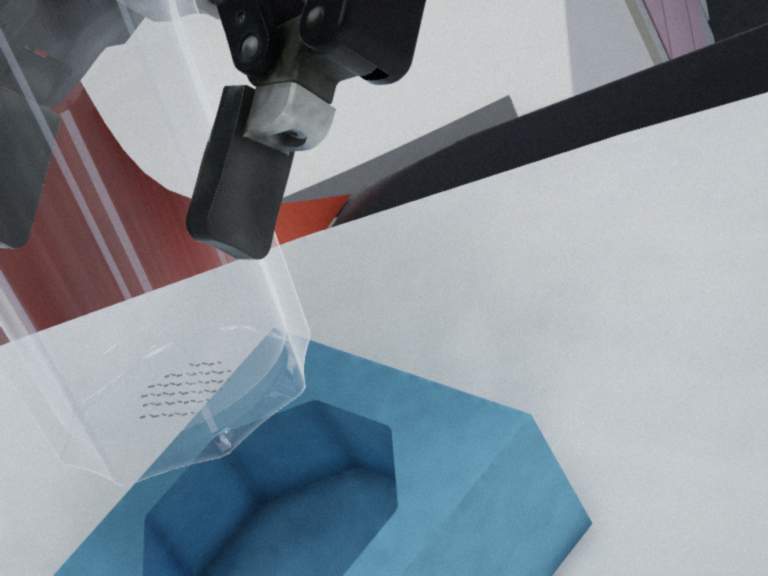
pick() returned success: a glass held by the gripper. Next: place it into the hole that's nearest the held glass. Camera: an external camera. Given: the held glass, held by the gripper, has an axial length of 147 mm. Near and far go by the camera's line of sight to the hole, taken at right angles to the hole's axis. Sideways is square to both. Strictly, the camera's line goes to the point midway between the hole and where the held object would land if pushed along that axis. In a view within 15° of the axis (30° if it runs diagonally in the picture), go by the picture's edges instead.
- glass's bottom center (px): (188, 399)
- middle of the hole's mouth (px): (267, 512)
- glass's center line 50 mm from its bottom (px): (108, 234)
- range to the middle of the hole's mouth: 61.6 cm
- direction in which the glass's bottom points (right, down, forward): [0.34, 0.82, 0.46]
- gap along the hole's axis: 45.2 mm
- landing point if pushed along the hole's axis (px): (267, 513)
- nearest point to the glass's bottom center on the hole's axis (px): (188, 398)
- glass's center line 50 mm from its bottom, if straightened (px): (91, 260)
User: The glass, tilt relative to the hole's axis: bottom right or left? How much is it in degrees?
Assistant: left, 8°
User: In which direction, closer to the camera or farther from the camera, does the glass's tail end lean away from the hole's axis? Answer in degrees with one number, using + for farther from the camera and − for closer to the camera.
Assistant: 8
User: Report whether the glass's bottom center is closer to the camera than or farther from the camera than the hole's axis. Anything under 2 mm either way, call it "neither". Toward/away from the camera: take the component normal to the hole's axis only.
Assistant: neither
